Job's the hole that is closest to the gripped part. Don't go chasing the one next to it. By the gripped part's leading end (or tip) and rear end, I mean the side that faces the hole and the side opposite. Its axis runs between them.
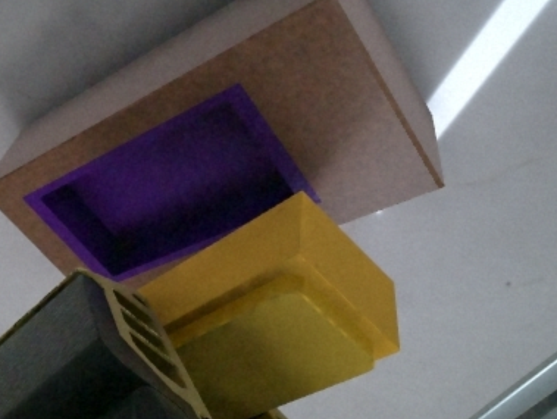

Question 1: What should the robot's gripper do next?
Turn the gripped part 9° clockwise, as seen from its rear end. Shift the gripped part 0.025 m left and 0.006 m away from the camera. Then guide it straight in.
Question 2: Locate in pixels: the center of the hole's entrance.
(162, 199)
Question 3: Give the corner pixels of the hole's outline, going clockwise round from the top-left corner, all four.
(38, 197), (228, 99), (300, 202), (112, 276)
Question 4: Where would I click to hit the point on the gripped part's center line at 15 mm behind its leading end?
(229, 346)
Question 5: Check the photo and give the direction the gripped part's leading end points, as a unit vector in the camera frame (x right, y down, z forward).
[0.19, -0.62, 0.76]
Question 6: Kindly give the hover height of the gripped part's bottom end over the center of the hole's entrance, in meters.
0.034
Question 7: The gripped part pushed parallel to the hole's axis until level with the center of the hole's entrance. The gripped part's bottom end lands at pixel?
(254, 207)
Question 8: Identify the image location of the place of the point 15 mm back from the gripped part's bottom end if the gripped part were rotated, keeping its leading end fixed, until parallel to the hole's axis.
(228, 346)
